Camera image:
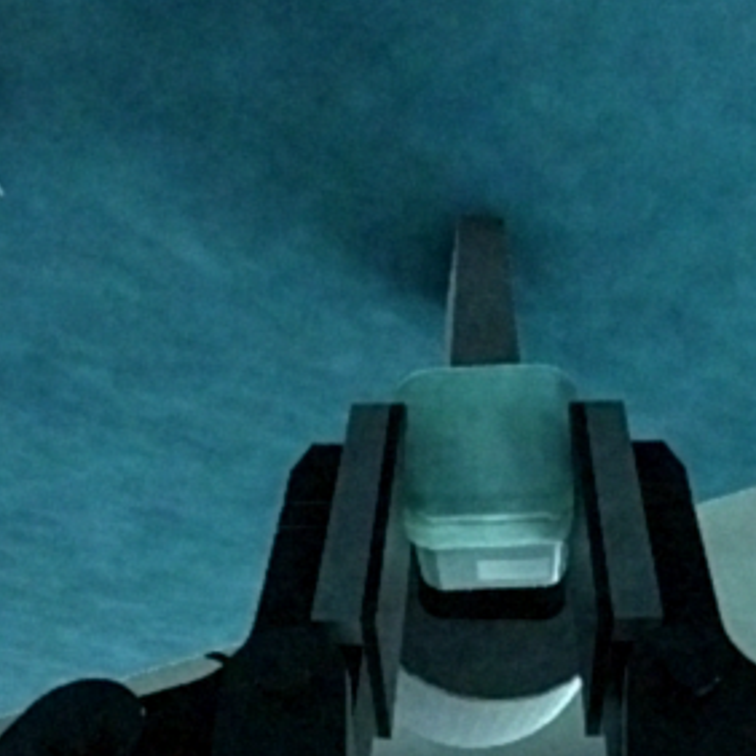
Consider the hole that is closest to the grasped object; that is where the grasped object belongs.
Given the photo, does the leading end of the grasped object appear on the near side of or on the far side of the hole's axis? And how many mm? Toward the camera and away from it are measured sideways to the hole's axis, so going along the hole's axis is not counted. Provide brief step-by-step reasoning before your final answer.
Leading end at (492, 534), hole at (491, 559)
Gap along the axis ≈ 16.8 mm
Pushed straight in, it lands at (481, 572)
Its miss has a component of 16.2 px to the near side
Scale that way ≈ 5.34 px/mm
Offset = 16.2 / 5.34 = 3.0 mm
=> Near side, 3.0 mm
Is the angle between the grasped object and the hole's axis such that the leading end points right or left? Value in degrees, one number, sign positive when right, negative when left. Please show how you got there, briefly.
Leading end at (492, 534)
30 mm back along its center line: (486, 442)
If it were straight, that would be at (519, 444)
The difference has a component of 32.5 px left
At about 7.56 px/mm, that's 32.5 / 7.56 = 4.3 mm
Its tail end leans asin(4.3 / 30) = 8° that way, so its leading end points right
=> 8
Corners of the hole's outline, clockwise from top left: (419, 501), (559, 504), (567, 620), (418, 618)
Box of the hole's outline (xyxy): [418, 501, 567, 620]
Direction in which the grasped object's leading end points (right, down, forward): [0.03, 0.50, 0.87]
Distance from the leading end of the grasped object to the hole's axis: 3.2 mm
